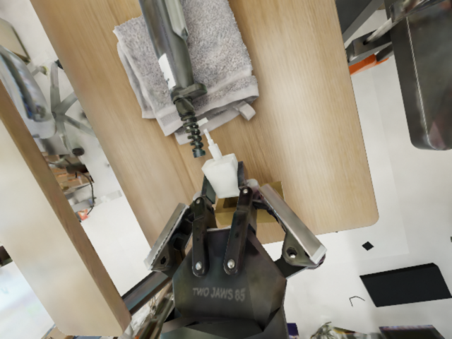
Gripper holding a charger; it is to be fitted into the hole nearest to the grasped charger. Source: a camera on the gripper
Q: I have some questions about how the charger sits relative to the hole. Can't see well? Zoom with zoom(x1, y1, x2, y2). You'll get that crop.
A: zoom(170, 100, 300, 230)
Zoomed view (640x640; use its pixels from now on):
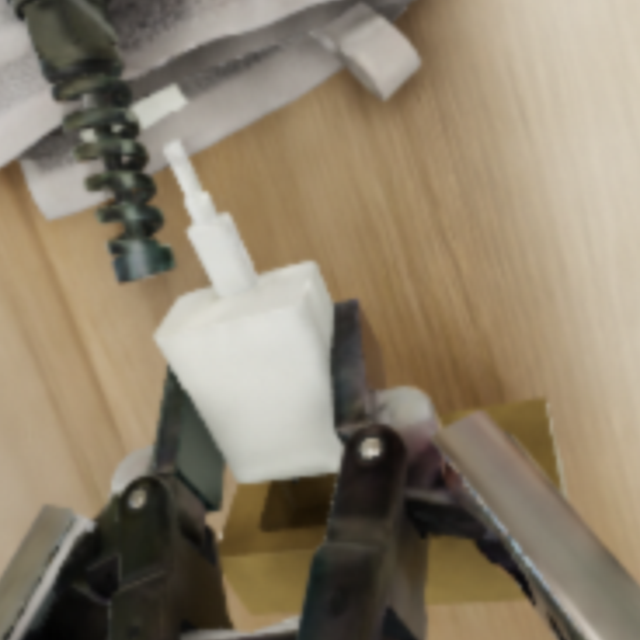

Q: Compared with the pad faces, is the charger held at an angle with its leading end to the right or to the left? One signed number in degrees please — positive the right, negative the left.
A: 1.5

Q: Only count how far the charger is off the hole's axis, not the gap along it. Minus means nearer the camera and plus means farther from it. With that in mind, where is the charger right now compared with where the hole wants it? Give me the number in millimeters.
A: -2.4 mm

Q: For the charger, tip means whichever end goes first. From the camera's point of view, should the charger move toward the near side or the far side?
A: Toward the far side.

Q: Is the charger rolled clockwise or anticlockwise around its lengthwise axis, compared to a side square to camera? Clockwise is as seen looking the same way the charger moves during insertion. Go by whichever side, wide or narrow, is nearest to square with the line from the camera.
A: clockwise

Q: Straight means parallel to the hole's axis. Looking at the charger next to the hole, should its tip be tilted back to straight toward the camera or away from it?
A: Its tip should be tilted back away from the camera.

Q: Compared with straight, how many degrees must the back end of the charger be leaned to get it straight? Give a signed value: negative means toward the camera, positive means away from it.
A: -1.6°

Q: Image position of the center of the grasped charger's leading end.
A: [320, 474]

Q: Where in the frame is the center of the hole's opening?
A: [329, 493]

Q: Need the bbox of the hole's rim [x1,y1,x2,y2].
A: [256, 454, 401, 533]

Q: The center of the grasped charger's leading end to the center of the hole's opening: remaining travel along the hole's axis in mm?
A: 9.8 mm

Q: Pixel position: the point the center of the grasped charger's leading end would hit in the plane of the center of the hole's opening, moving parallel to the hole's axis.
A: [332, 499]
